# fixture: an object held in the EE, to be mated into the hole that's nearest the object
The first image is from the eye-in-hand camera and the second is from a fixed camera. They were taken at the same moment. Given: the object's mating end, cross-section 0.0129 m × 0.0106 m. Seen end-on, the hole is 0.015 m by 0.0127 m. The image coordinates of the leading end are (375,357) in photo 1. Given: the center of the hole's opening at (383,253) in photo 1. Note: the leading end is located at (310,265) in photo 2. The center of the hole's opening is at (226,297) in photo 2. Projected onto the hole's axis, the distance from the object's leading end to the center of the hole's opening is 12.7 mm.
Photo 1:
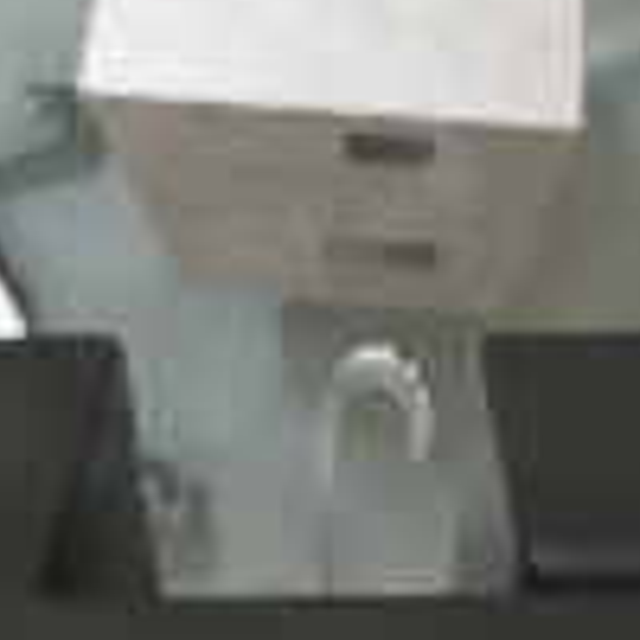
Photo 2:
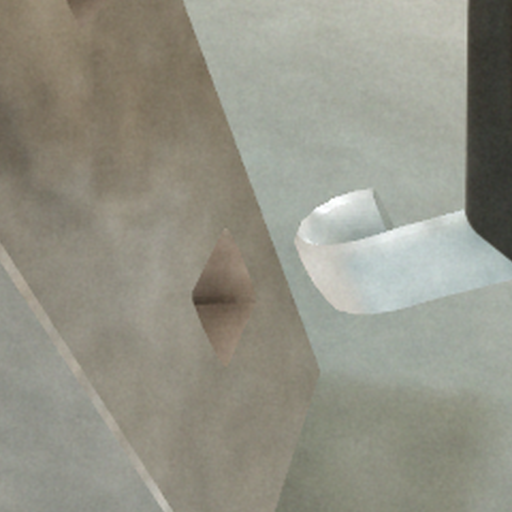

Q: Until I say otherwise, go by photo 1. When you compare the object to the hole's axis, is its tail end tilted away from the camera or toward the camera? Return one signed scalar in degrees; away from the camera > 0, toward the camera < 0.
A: -10
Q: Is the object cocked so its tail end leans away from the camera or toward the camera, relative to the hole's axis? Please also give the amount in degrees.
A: toward, 10 degrees
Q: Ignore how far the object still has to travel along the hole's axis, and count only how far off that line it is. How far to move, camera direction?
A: 4.6 mm away from the camera.
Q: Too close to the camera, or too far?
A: Too close.
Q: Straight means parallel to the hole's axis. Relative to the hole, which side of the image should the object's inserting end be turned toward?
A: Right
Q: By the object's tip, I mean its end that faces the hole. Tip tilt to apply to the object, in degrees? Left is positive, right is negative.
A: -5°
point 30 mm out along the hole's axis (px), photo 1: (363,531)
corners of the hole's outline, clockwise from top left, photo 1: (321,235), (446,245), (441,269), (323,260)
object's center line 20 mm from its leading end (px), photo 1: (377,552)
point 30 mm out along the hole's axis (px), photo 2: (454,289)
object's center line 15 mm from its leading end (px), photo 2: (425,236)
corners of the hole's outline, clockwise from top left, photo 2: (227,222), (258,296), (225,373), (188,297)
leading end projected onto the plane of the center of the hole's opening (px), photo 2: (213,269)
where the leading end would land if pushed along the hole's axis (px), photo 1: (383,243)
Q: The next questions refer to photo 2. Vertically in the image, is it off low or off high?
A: High
